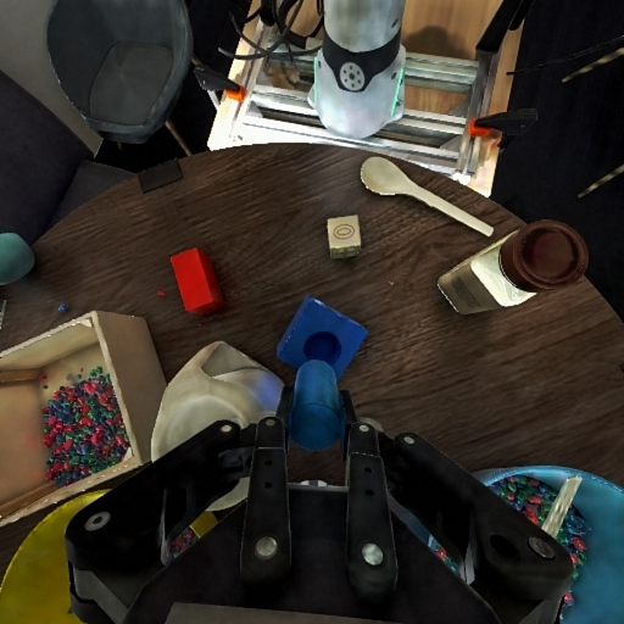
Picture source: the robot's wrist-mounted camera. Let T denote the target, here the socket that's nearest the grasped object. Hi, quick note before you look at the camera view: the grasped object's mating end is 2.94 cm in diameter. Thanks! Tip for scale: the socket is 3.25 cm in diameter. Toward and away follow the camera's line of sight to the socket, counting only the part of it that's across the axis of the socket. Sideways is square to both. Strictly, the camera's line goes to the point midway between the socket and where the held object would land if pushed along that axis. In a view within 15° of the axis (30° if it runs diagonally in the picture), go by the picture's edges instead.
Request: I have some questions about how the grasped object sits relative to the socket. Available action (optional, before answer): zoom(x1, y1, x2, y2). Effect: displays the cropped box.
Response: zoom(250, 320, 400, 470)
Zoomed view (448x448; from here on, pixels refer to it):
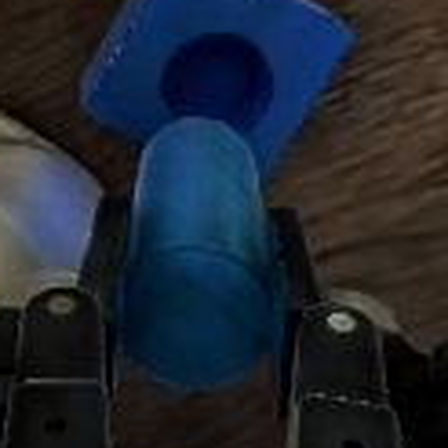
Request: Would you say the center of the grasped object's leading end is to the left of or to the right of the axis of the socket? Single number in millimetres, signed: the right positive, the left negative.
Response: -12.5
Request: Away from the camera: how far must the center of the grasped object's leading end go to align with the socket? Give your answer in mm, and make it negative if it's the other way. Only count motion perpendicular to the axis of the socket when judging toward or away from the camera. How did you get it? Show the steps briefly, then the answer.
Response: Leading end at (197, 170), socket at (216, 88)
Gap along the axis ≈ 22.4 mm
Pushed straight in, it lands at (187, 136)
Its miss has a component of 33.4 px further from the camera
Scale that way ≈ 3.36 px/mm
Offset = 33.4 / 3.36 = 9.9 mm
Answer: -9.9
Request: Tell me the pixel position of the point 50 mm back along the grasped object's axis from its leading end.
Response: (194, 288)
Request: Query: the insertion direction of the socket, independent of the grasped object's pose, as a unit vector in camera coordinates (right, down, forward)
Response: [-0.12, -0.19, 0.97]
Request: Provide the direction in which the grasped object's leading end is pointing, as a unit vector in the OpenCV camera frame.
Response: [0.03, -0.21, 0.98]
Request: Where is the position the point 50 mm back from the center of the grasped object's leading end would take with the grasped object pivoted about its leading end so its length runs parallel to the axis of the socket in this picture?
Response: (232, 282)
